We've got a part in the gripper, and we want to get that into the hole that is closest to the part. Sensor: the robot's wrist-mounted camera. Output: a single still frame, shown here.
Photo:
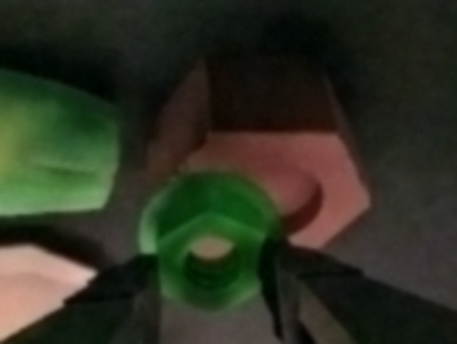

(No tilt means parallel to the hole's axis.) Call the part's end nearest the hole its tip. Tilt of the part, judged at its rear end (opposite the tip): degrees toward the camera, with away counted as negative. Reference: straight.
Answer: 22°

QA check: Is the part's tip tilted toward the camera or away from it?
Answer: The tip is tilted 22° away from the camera.

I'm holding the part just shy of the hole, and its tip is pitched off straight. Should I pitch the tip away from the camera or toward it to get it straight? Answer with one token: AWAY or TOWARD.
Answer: TOWARD

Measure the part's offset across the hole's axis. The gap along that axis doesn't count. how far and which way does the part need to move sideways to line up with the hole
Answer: 14.0 mm right

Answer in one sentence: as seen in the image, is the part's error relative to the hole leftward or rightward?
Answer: Its error is leftward.

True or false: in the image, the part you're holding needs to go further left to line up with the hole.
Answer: False

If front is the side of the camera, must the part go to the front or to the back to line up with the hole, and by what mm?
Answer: To the back, 19.4 mm.

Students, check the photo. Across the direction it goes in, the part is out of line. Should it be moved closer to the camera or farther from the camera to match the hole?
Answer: Farther
